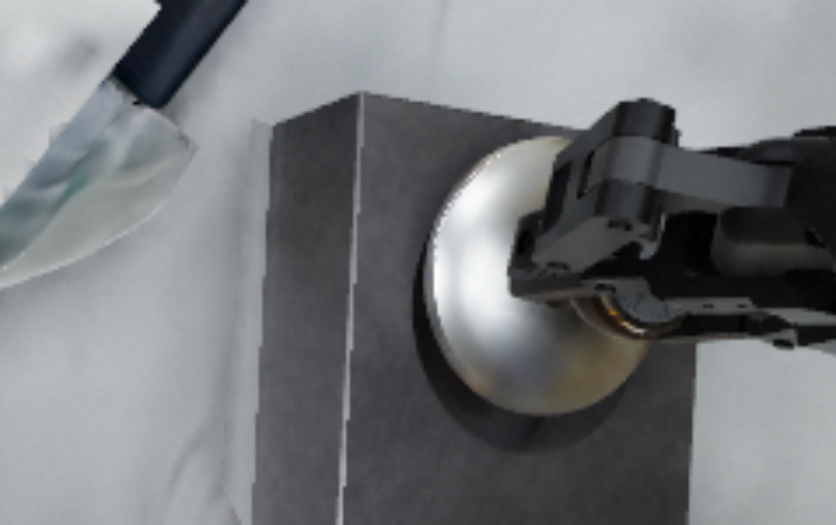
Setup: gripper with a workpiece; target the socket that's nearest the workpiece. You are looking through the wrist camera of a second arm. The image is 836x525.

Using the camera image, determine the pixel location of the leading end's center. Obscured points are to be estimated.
[544, 278]
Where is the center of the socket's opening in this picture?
[529, 313]
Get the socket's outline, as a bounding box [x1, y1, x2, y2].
[411, 171, 641, 455]
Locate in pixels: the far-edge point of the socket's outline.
[639, 290]
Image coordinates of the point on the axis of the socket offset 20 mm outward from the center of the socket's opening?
[579, 303]
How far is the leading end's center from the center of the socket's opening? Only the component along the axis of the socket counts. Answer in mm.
9.3 mm
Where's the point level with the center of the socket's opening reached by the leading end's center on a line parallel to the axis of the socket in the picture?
[522, 282]
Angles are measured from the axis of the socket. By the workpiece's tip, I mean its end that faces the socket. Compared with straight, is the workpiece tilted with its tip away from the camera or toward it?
It's tilted with its tip away from the camera.
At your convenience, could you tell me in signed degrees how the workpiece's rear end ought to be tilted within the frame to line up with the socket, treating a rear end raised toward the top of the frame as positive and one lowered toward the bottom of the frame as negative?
+3°
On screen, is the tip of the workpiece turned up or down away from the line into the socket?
up
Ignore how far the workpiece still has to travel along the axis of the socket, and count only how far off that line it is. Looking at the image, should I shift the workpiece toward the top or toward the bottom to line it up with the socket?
Shift it toward the bottom of the image.
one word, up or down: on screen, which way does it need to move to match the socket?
down
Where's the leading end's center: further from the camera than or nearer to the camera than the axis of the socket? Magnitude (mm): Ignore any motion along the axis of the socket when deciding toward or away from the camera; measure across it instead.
Nearer, 0.8 mm
